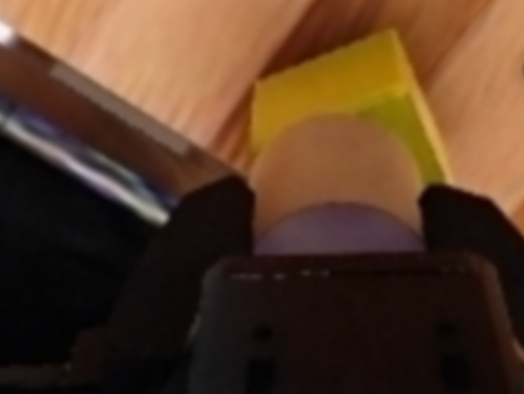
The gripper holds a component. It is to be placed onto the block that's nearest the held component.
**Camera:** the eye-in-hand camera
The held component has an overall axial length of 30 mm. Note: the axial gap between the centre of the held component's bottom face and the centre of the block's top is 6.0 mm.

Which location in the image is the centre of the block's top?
(356, 182)
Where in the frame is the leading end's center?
(334, 188)
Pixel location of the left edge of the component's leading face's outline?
(249, 195)
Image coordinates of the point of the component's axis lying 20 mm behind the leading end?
(337, 252)
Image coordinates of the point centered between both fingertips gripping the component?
(336, 237)
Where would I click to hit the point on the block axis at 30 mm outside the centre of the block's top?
(366, 273)
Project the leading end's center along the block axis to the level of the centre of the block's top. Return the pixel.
(333, 172)
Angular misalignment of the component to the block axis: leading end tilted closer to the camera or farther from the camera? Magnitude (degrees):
closer, 1.8 degrees
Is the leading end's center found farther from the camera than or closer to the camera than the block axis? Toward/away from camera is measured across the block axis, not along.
closer
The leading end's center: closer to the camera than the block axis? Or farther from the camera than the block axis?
closer
